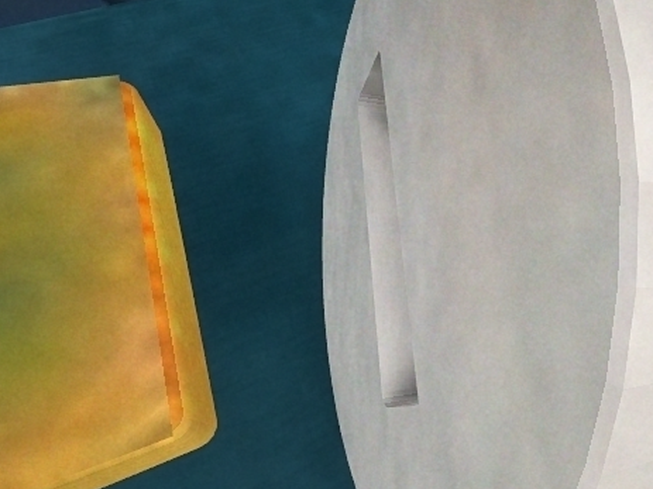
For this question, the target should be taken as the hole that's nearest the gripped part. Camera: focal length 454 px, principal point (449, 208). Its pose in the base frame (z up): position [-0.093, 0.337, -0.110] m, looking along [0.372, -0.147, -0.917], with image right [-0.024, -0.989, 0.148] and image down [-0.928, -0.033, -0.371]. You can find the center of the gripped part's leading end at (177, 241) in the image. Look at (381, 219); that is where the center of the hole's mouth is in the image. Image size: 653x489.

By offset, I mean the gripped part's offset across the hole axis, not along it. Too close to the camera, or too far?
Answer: Too far.
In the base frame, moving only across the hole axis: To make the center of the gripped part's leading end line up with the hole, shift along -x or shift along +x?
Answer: +x
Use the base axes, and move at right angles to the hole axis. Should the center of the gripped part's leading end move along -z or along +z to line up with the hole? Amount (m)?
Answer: 0.0077 m +z
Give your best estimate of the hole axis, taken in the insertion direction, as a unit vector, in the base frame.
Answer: [0.11, -0.95, -0.28]
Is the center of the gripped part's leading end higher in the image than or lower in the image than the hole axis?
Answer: Lower
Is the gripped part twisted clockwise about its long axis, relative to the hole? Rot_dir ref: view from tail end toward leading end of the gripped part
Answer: No
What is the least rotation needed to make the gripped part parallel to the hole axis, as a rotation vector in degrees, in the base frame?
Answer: [9, 5, -13]
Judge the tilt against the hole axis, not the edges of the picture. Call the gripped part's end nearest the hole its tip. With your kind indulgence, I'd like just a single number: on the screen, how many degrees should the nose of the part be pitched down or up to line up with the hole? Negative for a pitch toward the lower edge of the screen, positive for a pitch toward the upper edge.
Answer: -16.2°
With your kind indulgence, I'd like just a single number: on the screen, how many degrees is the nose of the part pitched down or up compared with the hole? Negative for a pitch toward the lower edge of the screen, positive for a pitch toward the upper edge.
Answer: +16.2°
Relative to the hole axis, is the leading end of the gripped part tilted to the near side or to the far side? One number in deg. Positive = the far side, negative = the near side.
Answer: -4.1
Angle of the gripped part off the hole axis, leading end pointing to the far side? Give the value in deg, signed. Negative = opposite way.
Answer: -4.1
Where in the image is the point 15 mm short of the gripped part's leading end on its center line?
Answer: (74, 266)
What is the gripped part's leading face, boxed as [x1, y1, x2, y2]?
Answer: [139, 78, 222, 436]
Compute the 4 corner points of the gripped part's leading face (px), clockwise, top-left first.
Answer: (139, 78), (164, 131), (222, 436), (197, 423)
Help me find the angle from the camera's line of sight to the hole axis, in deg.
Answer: 72.4
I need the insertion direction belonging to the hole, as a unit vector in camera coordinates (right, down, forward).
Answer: [0.90, 0.03, 0.44]
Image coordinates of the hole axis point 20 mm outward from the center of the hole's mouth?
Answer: (272, 216)
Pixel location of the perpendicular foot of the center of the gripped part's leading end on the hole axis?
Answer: (174, 214)
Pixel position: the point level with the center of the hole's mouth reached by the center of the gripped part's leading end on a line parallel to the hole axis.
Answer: (370, 241)
